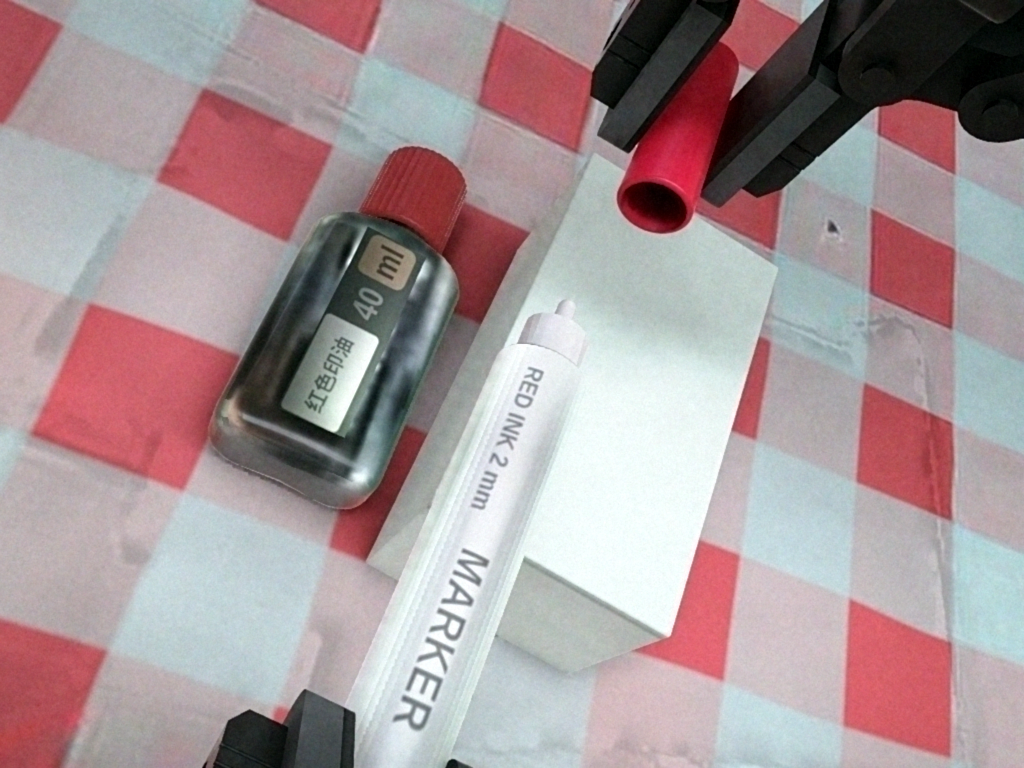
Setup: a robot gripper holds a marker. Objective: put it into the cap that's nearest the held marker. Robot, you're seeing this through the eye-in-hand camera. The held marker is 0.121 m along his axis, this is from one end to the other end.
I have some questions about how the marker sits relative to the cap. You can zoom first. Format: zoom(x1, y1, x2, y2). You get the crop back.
zoom(380, 40, 900, 560)
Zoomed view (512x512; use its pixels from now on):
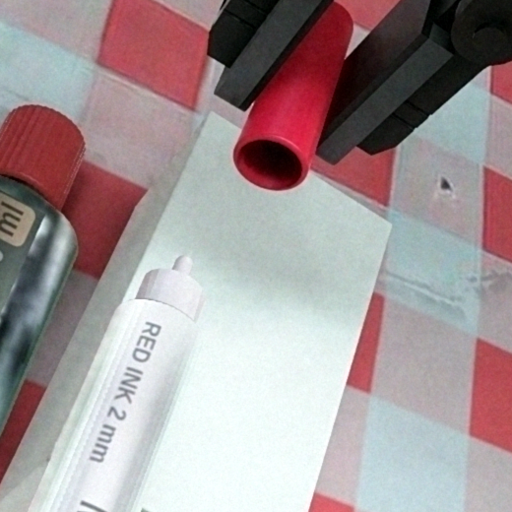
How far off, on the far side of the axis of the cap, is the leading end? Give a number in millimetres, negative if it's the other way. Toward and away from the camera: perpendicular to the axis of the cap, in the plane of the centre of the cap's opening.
-1.9
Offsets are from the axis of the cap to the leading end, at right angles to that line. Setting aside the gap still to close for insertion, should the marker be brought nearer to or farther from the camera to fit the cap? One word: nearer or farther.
farther
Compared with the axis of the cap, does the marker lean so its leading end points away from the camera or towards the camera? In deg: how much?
Towards, 1 degree
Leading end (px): [187, 257]
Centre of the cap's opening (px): [269, 165]
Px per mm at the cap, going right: 5.6
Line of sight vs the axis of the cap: 47 degrees
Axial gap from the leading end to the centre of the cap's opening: 27.1 mm
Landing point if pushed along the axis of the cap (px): [234, 143]
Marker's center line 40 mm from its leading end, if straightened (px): [101, 464]
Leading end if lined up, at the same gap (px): [225, 279]
